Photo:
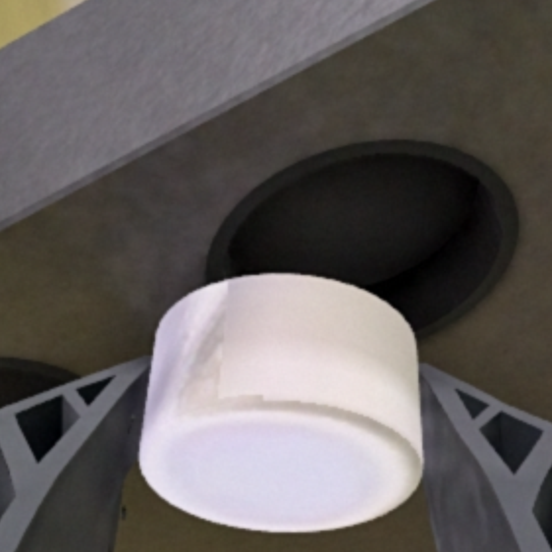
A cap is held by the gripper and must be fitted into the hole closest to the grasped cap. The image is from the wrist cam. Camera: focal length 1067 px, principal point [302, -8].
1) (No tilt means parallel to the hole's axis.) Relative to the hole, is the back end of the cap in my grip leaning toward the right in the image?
No
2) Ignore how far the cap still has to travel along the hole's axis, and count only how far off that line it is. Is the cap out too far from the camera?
Yes
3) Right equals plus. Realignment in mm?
10 mm
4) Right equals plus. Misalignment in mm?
-10 mm
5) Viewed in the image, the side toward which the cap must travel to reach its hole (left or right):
Right
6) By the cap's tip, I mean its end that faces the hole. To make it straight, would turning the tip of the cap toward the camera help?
No
